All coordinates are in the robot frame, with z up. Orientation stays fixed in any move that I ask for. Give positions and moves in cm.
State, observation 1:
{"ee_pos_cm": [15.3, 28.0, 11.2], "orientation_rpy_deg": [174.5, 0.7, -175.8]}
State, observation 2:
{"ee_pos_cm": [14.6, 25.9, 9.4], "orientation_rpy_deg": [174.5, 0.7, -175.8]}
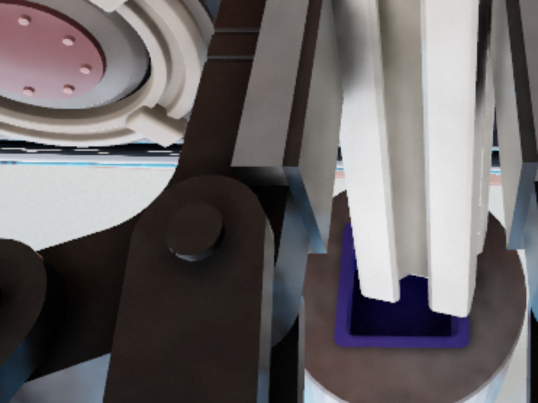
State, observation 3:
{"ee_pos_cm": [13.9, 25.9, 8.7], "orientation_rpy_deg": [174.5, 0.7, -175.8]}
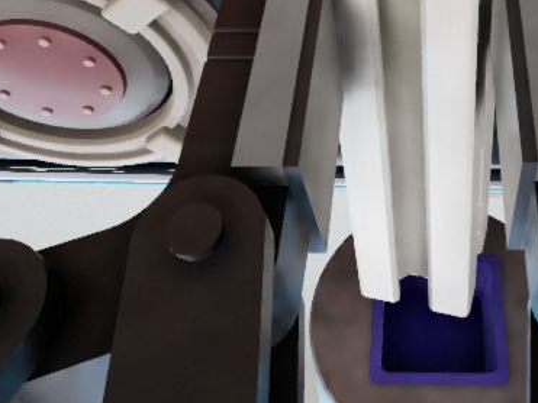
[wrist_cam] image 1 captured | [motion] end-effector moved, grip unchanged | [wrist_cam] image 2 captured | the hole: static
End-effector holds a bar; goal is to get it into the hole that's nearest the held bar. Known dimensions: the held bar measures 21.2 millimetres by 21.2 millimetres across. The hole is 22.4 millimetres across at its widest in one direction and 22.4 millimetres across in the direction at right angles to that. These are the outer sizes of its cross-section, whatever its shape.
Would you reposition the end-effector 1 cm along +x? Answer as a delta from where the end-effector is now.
[1.0, 0.0, 0.0]
